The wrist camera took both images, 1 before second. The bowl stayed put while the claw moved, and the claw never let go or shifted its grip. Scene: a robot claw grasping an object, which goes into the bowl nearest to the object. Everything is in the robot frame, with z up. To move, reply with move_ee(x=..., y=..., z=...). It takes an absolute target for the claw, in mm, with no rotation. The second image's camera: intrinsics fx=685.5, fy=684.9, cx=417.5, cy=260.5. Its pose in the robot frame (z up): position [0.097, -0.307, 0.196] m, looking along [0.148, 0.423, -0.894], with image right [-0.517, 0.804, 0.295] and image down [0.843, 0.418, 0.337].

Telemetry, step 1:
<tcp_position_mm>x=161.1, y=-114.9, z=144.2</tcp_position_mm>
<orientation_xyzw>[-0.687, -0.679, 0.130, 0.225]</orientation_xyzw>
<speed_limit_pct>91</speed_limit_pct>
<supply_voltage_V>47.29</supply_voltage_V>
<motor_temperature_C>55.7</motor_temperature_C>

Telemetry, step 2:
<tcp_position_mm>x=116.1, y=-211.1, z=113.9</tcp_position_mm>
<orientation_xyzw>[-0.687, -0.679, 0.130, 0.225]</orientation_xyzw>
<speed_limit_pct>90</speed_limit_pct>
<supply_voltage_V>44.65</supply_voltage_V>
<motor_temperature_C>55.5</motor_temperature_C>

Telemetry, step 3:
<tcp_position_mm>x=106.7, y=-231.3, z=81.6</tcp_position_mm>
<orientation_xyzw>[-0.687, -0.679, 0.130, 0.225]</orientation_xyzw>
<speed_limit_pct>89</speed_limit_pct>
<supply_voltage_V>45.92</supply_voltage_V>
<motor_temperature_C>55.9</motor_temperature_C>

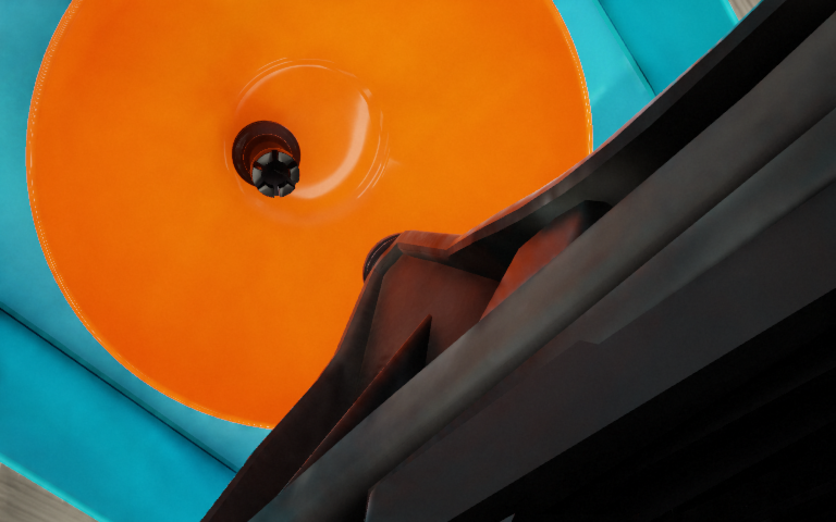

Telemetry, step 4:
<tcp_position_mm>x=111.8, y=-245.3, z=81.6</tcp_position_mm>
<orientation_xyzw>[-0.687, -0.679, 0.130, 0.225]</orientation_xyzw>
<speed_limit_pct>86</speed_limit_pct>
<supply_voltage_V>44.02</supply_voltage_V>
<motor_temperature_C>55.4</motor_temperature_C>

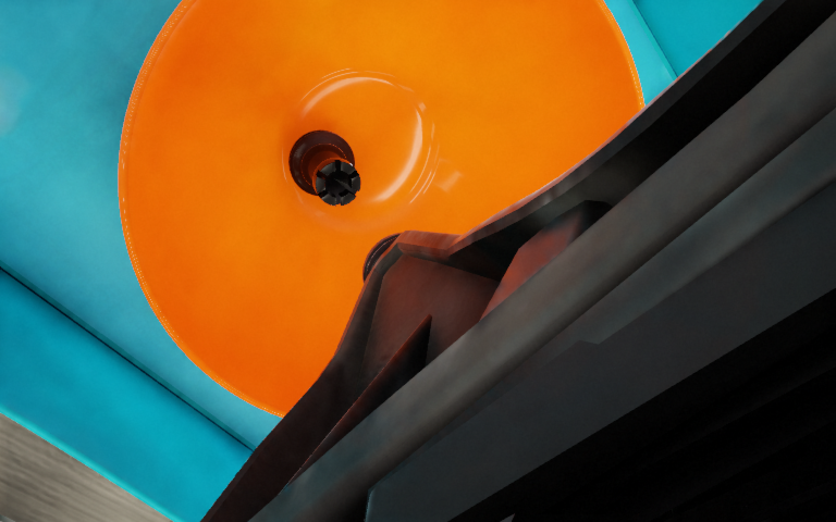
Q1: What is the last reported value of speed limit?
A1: 86%
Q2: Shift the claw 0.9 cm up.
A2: move_ee(x=111.8, y=-245.3, z=90.6)
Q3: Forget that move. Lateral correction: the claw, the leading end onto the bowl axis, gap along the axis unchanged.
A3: move_ee(x=97.2, y=-251.0, z=81.6)
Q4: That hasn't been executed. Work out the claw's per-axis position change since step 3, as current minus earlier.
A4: x=5.1, y=-14.0, z=0.0
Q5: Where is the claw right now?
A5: x=111.8, y=-245.3, z=81.6
